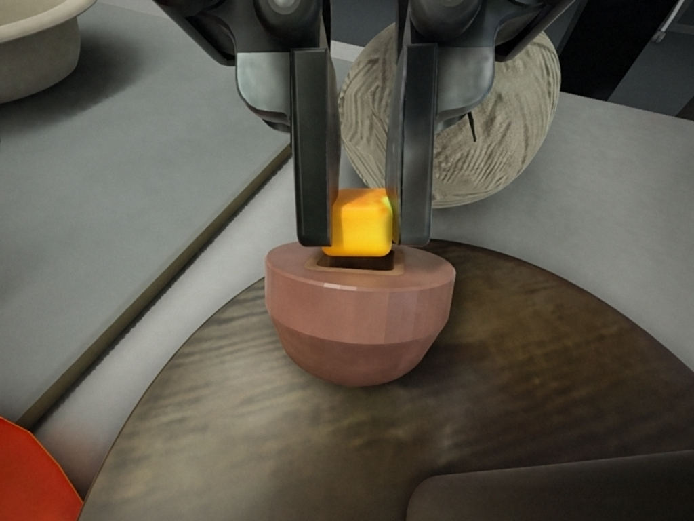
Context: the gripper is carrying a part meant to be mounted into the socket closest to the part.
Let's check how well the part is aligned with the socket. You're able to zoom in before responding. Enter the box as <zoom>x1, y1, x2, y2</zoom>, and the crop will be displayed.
<zoom>260, 180, 410, 330</zoom>
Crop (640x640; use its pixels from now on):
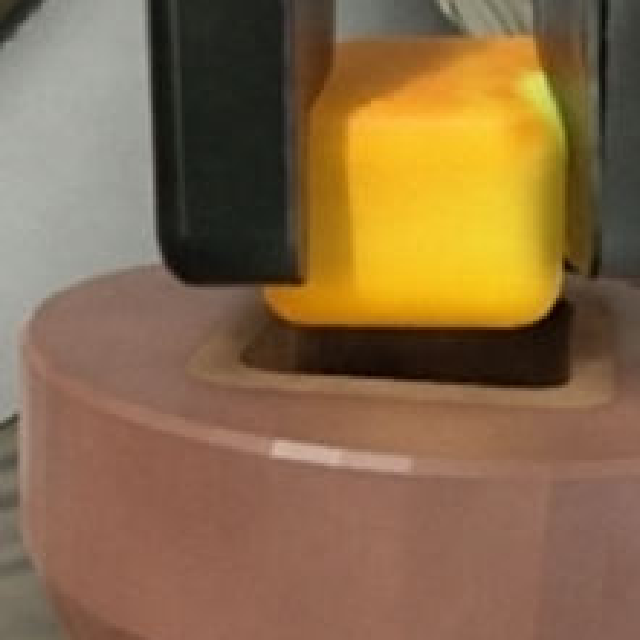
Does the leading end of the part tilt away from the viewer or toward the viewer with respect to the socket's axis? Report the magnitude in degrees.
away, 11°
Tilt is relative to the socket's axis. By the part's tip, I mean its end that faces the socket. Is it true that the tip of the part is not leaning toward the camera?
Yes
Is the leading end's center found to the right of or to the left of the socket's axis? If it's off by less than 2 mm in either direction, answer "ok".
ok
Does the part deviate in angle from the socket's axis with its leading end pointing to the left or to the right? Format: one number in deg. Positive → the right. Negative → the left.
4
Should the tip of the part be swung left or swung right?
It should be swung left.
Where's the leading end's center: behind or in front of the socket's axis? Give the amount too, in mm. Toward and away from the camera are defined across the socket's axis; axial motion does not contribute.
behind, 0.1 mm
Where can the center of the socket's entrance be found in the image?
x=425, y=328
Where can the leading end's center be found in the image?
x=431, y=269
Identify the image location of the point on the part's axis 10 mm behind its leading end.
x=431, y=106
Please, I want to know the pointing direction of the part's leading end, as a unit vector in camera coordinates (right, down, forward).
[0.02, 0.90, 0.43]
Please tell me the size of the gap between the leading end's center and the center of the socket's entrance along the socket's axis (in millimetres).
3.6 mm
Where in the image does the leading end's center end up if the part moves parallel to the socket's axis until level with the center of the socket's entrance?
x=426, y=327
